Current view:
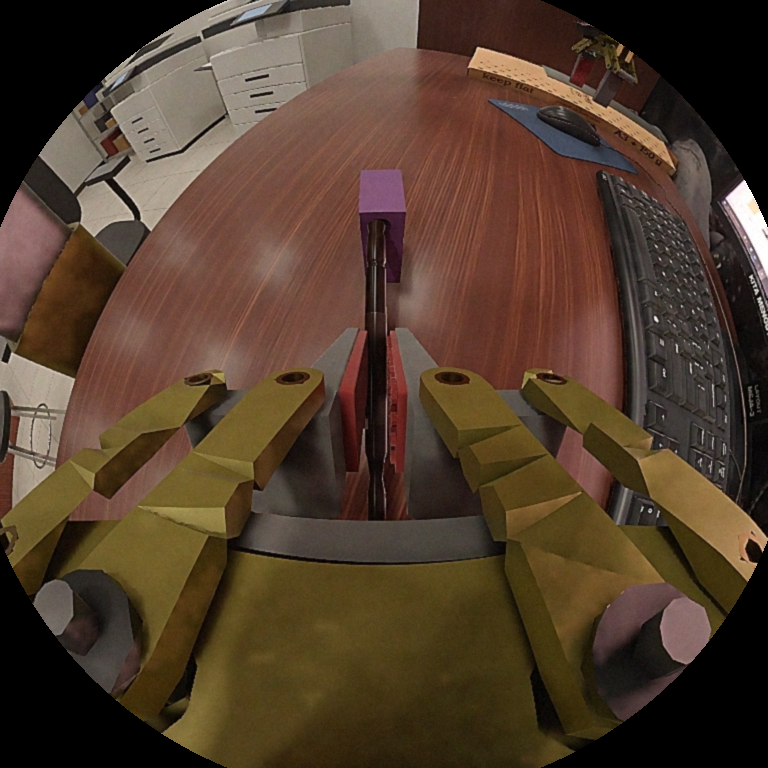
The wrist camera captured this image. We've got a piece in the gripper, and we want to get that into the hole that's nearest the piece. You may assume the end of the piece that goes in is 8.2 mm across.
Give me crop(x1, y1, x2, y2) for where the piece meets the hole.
crop(330, 190, 430, 290)
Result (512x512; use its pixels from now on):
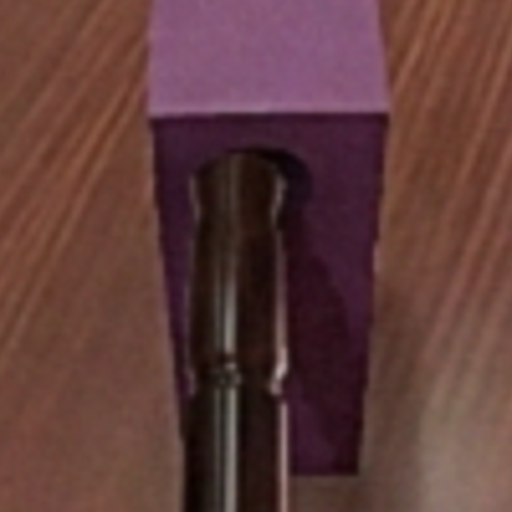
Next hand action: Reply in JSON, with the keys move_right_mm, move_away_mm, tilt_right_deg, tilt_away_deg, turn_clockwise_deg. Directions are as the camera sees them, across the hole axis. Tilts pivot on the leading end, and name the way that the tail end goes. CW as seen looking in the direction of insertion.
{"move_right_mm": 1.9, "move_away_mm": 3.1, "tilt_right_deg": 1, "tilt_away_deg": -13, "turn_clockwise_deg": 0}
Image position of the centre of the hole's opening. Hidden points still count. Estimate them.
(257, 185)
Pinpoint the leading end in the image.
(236, 173)
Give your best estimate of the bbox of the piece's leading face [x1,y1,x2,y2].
[190, 148, 282, 197]
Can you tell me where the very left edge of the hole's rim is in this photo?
(202, 186)
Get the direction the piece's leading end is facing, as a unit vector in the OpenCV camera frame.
[0.00, -1.00, 0.02]
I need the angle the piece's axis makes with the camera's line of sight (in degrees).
56.5 degrees
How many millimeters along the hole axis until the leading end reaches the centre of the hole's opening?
1.6 mm
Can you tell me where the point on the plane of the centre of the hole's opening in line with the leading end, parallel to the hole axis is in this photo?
(236, 162)
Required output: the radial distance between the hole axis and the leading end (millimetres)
3.6 mm
